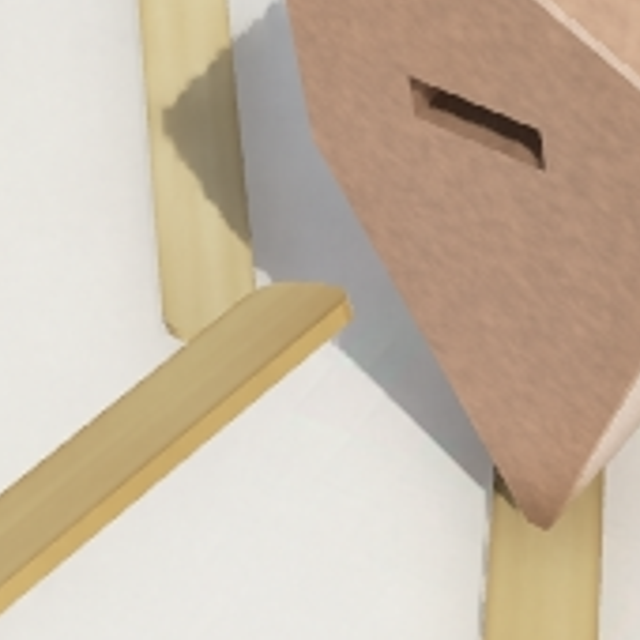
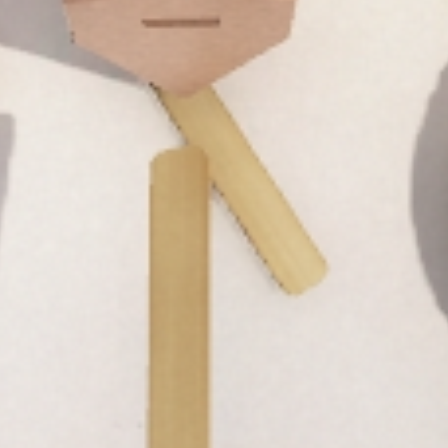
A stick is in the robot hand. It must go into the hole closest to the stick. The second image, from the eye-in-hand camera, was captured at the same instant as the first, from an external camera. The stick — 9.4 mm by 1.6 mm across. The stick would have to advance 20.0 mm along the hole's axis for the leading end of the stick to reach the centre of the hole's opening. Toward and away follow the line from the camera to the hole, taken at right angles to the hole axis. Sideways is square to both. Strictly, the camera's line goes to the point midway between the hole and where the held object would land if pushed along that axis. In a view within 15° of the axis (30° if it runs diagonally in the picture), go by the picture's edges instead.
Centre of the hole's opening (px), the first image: (476, 123)
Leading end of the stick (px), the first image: (316, 292)
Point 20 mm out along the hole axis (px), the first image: (319, 293)
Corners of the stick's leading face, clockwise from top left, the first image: (269, 278), (358, 287), (364, 307), (276, 298)
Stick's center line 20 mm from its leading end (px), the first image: (139, 438)
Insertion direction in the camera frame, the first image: [0.59, -0.64, 0.49]
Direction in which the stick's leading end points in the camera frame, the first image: [0.61, -0.51, 0.61]
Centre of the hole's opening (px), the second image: (180, 22)
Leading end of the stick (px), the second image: (180, 149)
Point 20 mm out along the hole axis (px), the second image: (181, 149)
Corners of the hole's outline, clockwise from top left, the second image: (141, 19), (219, 17), (219, 25), (142, 27)
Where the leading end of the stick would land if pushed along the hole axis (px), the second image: (179, 22)
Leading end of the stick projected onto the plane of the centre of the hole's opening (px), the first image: (474, 122)
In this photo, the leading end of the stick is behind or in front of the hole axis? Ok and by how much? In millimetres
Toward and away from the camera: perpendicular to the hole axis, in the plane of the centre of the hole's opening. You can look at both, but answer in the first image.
0 mm
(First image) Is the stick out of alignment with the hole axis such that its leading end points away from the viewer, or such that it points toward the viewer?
Away
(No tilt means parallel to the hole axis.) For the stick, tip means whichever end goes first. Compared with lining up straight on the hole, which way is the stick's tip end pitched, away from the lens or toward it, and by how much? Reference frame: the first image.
Away from the lens, 8°
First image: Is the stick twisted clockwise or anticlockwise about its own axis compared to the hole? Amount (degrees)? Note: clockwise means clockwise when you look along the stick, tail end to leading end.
20 degrees anticlockwise
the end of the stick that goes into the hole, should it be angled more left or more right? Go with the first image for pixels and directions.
left
